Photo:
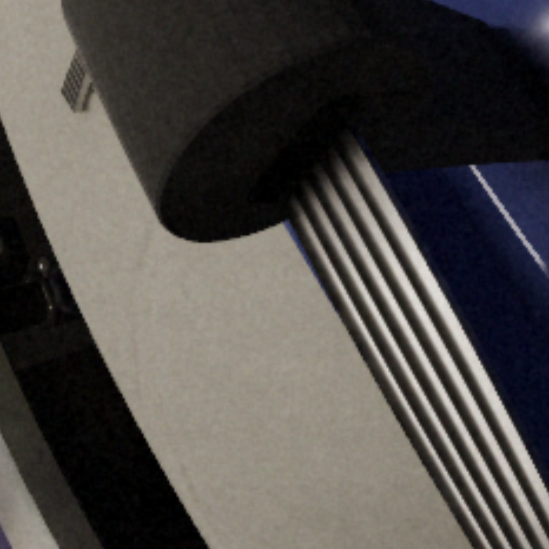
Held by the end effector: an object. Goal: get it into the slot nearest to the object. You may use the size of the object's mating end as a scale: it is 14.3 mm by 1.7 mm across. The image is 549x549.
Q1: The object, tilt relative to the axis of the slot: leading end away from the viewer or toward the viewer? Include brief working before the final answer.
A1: If it were straight, the object would be seen about 65° from end-on
It's seen about 57° from end-on
Its rear end leans 65 - 57 = 8° toward the viewer, so its leading end points away from the viewer
So: Away

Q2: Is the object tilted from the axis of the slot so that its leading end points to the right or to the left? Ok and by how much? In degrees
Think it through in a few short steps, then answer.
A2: Leading end at x=312, y=162
30 mm back along its center line: x=438, y=387
If it were straight, that would be at x=451, y=386
The difference has a component of 11.6 px to the left
At about 9.72 px/mm, that's 11.6 / 9.72 = 1.2 mm
Its rear end leans asin(1.2 / 30) = 2° that way, so its leading end points to the right
So: Right, 2°

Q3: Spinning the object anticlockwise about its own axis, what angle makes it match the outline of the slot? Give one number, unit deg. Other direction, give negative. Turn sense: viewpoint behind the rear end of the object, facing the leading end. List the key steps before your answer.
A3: Across its leading end, its midline runs from x=282, y=203 to x=347, y=118
Matched to the slot, that would run from x=281, y=203 to x=348, y=119
So it's rolled about 1° anticlockwise
So: -1
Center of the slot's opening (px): x=300, y=151
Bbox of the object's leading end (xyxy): [280, 118, 351, 203]
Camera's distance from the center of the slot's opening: 7.9 cm
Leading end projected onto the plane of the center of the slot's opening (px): x=306, y=152
